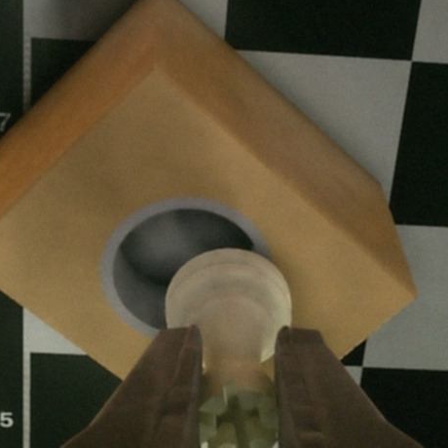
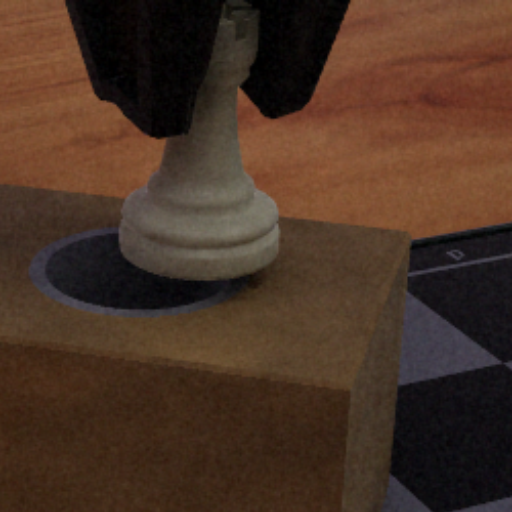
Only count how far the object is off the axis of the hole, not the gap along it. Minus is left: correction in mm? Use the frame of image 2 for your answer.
-7 mm
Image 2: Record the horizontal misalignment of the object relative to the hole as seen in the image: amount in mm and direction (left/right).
7 mm right
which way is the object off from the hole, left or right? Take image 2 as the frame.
right
